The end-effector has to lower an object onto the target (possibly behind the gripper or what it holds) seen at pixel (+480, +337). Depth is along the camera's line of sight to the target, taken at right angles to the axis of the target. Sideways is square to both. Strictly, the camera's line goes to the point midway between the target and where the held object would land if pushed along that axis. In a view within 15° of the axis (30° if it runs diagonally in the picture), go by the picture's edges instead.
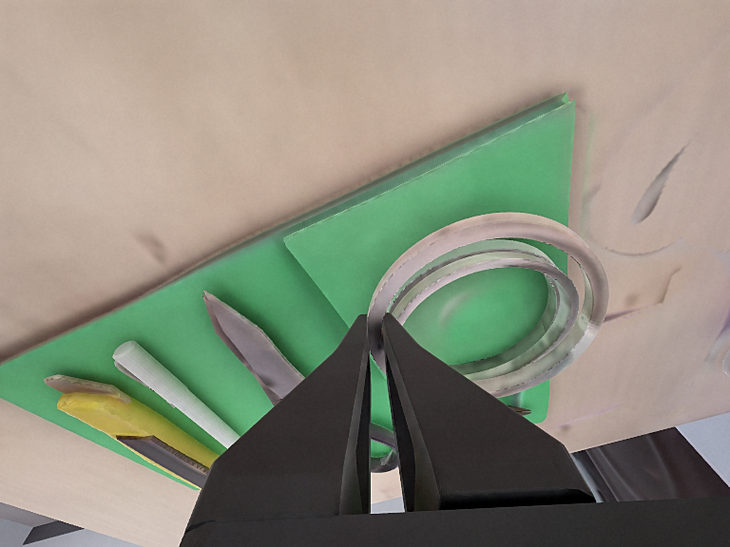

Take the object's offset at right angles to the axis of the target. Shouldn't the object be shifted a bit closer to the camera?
No
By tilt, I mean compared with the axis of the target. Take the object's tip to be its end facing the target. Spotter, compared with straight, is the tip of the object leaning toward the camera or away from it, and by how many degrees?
Away from the camera, 3.4°
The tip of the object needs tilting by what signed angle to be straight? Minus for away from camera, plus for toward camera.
+3.4°
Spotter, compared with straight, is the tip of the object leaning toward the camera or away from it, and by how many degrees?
Away from the camera, 3.4°
